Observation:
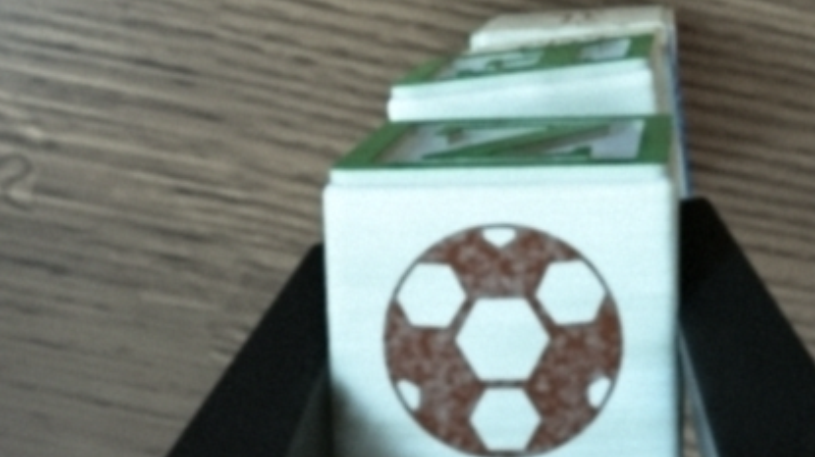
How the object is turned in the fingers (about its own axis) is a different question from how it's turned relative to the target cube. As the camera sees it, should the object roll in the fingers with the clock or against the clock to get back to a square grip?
against the clock
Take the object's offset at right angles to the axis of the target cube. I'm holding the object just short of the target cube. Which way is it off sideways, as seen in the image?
Right.
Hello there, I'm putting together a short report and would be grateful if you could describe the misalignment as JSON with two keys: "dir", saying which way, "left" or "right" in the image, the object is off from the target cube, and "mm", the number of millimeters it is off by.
{"dir": "right", "mm": 1}
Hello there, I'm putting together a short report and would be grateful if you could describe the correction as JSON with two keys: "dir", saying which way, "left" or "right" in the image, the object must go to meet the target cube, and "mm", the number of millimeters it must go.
{"dir": "left", "mm": 1}
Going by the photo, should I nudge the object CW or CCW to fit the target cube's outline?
Nudge it 5° CCW.
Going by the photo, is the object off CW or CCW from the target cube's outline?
It's off 5° CW.
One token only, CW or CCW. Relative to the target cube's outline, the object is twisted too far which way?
CW
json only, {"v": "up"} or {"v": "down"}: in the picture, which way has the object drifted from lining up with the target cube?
{"v": "down"}
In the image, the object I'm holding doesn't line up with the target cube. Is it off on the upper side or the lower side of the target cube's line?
lower
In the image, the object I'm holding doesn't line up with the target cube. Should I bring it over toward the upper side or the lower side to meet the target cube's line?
upper
